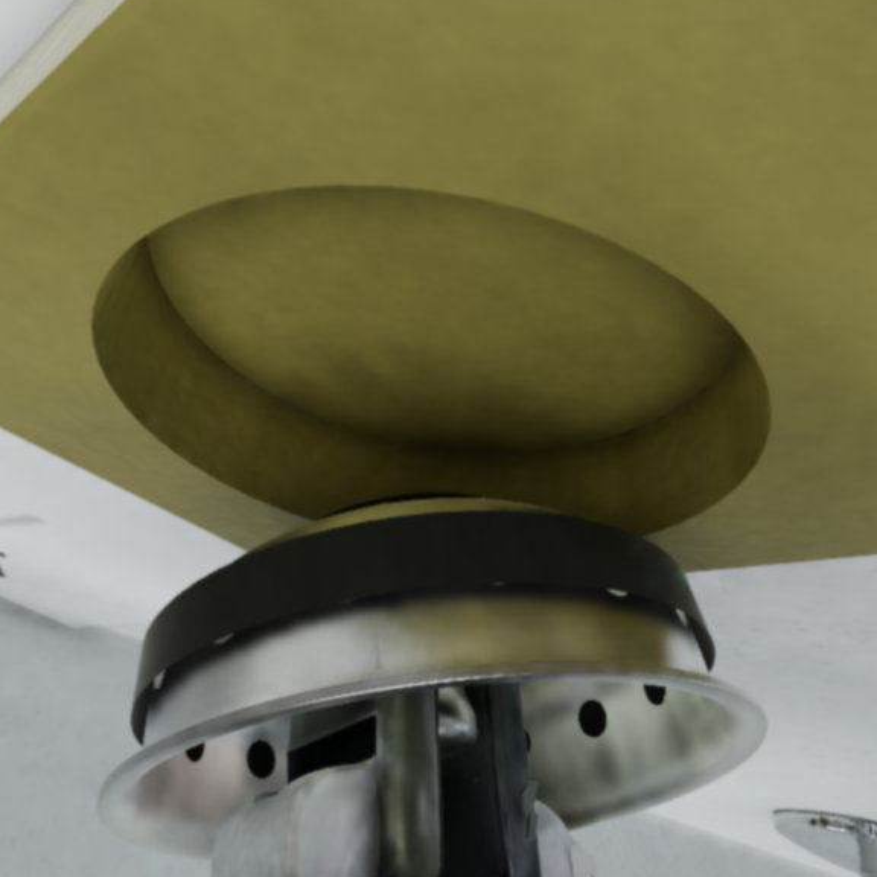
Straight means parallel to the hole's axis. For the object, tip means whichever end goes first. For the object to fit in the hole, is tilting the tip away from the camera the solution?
No

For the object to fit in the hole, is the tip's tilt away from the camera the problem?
Yes

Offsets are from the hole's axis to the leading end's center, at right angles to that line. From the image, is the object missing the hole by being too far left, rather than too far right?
No

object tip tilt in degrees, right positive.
-15

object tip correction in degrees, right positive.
15

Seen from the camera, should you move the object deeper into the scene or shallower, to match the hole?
Shallower
